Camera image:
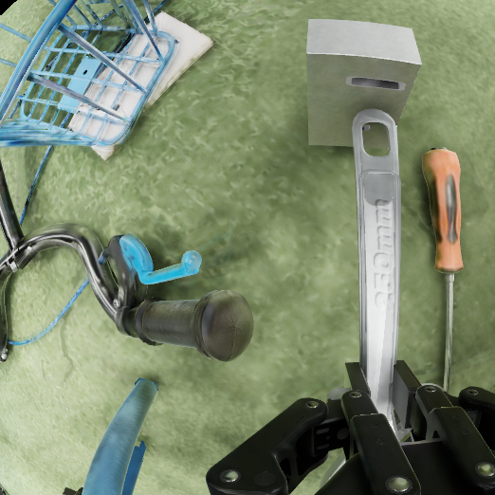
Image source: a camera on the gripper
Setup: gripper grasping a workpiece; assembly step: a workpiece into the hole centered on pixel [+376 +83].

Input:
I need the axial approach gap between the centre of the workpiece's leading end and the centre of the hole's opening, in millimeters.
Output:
4.7 mm
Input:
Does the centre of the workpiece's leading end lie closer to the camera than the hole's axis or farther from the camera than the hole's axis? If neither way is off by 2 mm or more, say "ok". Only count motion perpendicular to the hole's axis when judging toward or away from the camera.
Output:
Farther
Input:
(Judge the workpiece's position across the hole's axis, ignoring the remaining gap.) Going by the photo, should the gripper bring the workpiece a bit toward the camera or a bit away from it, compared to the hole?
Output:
A bit toward the camera, 17.5 mm.
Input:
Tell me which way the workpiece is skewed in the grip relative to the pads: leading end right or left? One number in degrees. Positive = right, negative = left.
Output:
1
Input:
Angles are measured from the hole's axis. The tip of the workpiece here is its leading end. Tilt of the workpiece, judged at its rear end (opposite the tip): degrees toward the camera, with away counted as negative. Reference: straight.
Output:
-11°
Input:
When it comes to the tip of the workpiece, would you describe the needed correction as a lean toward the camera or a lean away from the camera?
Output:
Away
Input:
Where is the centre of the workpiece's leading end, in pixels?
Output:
(372, 109)
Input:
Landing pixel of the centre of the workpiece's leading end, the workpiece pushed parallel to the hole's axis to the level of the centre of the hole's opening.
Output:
(372, 104)
